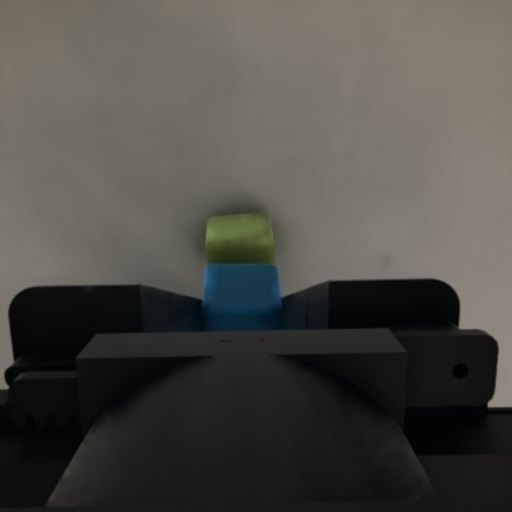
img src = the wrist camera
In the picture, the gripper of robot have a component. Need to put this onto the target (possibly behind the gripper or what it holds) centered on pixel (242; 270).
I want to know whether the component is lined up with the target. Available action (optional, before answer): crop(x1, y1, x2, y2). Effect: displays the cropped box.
crop(160, 230, 290, 360)
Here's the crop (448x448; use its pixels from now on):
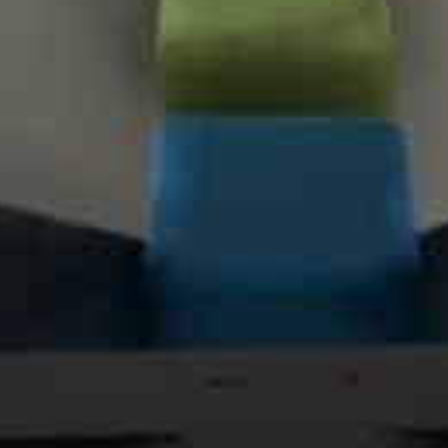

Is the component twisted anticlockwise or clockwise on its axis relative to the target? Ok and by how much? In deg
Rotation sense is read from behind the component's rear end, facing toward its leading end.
5.8 degrees clockwise

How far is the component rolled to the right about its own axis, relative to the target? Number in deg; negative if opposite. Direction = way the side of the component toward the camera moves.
5.8

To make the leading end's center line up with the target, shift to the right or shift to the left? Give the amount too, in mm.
1 mm right

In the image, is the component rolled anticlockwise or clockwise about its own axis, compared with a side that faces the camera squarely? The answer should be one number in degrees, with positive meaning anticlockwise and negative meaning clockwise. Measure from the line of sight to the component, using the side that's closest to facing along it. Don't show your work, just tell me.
-1.4

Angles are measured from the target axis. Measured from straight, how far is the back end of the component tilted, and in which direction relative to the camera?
4.9°, away from the camera

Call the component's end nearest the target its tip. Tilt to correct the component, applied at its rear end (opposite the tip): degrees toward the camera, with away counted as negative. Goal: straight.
4.9°

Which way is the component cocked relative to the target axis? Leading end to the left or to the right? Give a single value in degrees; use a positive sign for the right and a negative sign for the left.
0.9

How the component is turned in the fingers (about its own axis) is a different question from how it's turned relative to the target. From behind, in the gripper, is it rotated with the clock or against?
with

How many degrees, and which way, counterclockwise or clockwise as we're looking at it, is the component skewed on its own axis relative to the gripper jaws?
2.3 degrees clockwise

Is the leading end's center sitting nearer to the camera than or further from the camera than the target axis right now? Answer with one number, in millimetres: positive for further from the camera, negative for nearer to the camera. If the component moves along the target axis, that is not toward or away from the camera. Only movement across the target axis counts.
2

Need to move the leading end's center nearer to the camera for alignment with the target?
yes
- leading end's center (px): (281, 204)
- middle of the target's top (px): (282, 138)
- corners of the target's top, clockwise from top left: (158, 53), (387, 32), (399, 219), (185, 238)
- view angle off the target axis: 30.8 degrees
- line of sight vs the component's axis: 37.9 degrees
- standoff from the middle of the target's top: 11 mm
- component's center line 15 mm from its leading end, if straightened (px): (284, 284)
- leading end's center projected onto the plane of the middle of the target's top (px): (279, 151)
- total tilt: 5.0 degrees
